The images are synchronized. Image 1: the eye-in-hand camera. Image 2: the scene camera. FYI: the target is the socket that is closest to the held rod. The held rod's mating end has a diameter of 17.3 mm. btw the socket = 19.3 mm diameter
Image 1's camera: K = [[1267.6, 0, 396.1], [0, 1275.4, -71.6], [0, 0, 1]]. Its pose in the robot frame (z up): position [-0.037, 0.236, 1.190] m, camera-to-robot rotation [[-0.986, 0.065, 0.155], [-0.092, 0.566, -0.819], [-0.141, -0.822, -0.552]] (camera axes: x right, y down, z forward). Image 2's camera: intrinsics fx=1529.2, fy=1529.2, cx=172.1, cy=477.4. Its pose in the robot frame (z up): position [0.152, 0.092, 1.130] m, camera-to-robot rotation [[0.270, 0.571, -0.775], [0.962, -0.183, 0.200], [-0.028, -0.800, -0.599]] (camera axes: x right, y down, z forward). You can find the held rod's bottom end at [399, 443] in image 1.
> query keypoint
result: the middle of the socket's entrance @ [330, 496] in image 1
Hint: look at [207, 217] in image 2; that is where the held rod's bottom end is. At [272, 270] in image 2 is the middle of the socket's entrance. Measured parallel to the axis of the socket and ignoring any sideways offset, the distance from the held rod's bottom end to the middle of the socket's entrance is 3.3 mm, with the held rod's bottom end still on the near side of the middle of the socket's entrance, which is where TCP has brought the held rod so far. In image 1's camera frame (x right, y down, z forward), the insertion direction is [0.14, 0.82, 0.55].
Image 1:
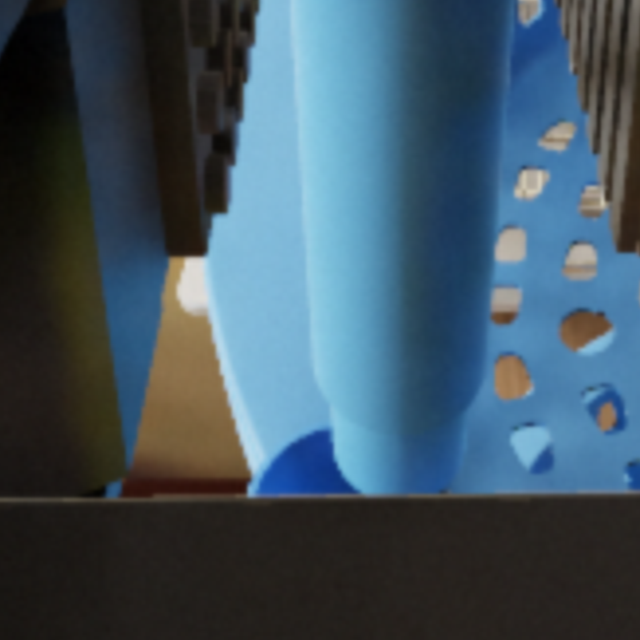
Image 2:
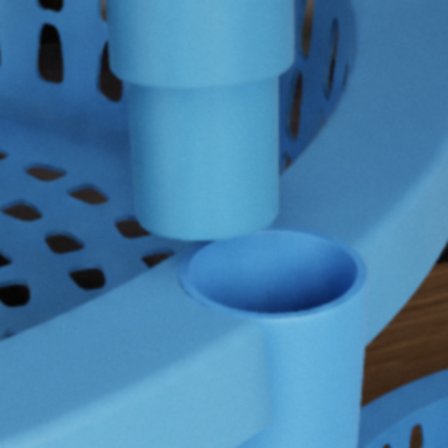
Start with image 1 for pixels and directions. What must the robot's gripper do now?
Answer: Swing the held rod's top 7° to the left and 4° further from the camera, pivoting on its bottom. Move the held rod 10 mm to the left and 2 mm nearer to the camera. Then guide it straight in.
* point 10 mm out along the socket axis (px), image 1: [317, 449]
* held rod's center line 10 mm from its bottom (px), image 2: [204, 135]
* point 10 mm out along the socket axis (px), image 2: [273, 192]
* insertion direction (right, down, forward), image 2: [0.03, 0.80, 0.60]
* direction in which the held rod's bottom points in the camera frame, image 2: [0.04, 0.88, 0.48]
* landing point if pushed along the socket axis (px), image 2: [207, 242]
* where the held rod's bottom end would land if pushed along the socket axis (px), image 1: [403, 458]
